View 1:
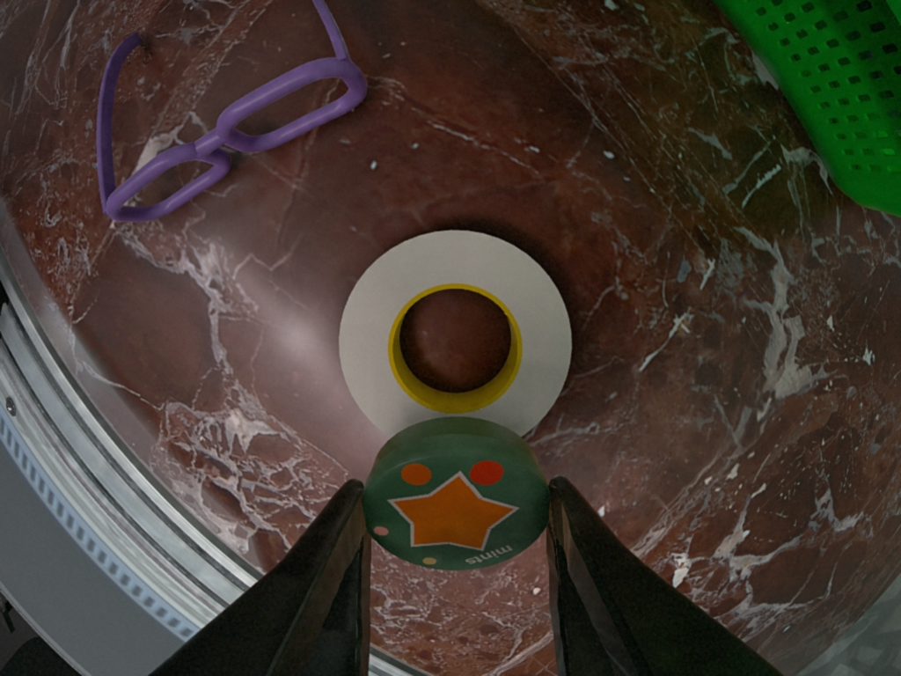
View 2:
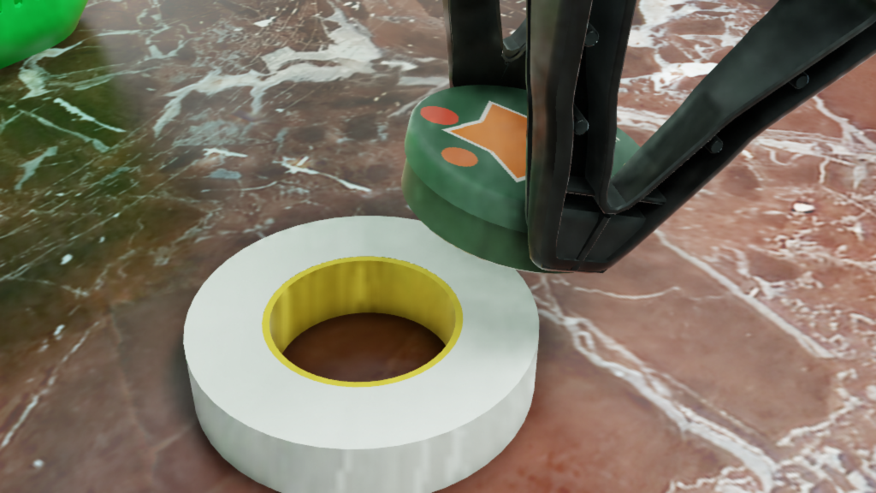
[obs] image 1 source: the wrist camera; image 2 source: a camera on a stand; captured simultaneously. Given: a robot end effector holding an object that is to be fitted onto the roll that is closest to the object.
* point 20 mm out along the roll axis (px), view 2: [359, 237]

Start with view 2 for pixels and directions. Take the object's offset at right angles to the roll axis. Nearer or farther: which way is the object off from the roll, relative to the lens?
Farther

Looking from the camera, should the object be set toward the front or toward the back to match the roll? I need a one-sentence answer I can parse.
It should be set toward the front.
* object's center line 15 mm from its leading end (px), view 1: [456, 522]
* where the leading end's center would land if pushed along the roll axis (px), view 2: [508, 297]
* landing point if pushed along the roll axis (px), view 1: [456, 443]

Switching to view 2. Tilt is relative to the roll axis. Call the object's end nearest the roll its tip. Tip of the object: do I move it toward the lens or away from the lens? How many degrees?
Away from the lens, 4°

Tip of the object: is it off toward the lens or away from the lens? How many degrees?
Toward the lens, 4°

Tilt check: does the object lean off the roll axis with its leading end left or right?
left

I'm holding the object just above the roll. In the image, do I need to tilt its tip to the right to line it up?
Yes
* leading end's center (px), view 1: [455, 480]
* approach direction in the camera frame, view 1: [0.02, -0.22, 0.98]
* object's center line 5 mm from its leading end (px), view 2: [521, 185]
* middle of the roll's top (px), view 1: [455, 351]
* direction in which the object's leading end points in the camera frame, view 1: [0.00, -0.42, 0.91]
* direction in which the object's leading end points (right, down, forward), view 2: [-0.22, 0.82, 0.53]
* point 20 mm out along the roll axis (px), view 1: [454, 371]
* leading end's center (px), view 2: [514, 207]
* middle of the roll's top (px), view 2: [363, 316]

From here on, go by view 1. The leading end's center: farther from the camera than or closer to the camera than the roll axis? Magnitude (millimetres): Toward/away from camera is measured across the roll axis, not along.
farther, 30.9 mm

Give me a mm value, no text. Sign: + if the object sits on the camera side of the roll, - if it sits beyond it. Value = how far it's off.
-30.9
